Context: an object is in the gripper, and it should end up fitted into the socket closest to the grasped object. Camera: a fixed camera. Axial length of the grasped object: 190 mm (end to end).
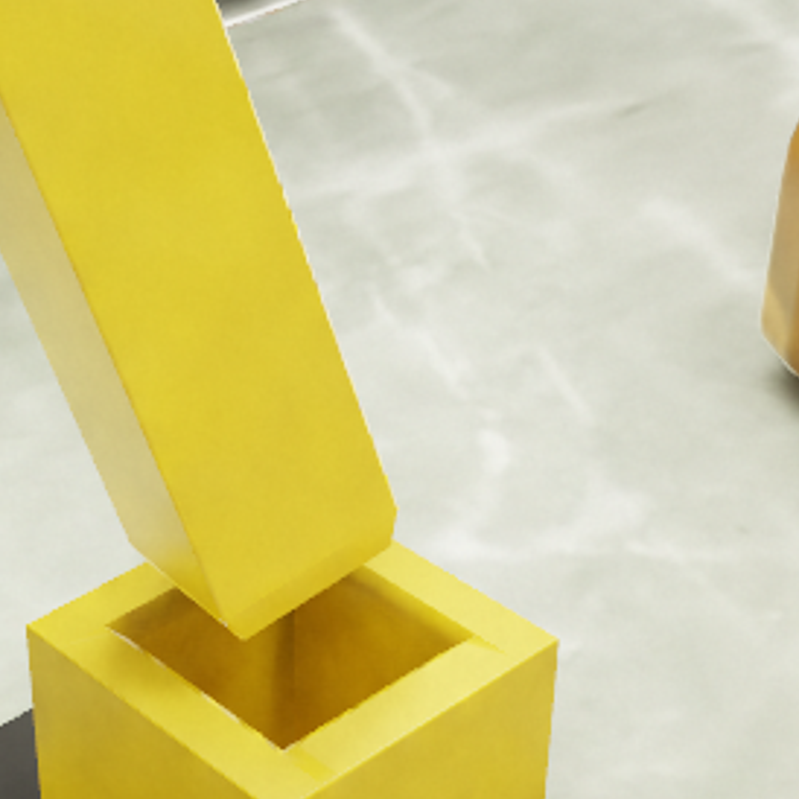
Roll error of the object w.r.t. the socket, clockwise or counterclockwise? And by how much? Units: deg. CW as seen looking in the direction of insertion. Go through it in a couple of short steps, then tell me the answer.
Across its lower end, its midline runs from (195, 611) to (351, 512)
Matched to the socket, that would run from (206, 617) to (340, 507)
So it's rolled about 11° clockwise
So: Clockwise, 11°

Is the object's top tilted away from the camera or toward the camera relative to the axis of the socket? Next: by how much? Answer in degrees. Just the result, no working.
Away, 1°

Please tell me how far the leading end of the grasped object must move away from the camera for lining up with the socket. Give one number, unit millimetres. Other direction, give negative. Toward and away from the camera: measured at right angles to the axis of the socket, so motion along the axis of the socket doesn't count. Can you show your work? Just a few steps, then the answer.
Lower end at (274, 561), socket at (288, 630)
Gap along the axis ≈ 4.5 mm
Pushed straight in, it lands at (274, 613)
Its miss has a component of 16.3 px away from the camera
Scale that way ≈ 9.03 px/mm
Offset = 16.3 / 9.03 = 1.8 mm
So: -1.8
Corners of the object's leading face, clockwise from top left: (152, 575), (303, 481), (403, 546), (242, 650)
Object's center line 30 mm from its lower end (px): (120, 179)
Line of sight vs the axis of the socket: 51°
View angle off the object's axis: 57°
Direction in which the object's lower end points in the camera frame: [0.36, 0.79, 0.50]
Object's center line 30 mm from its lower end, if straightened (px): (272, 159)
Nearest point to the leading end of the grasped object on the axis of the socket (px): (288, 577)
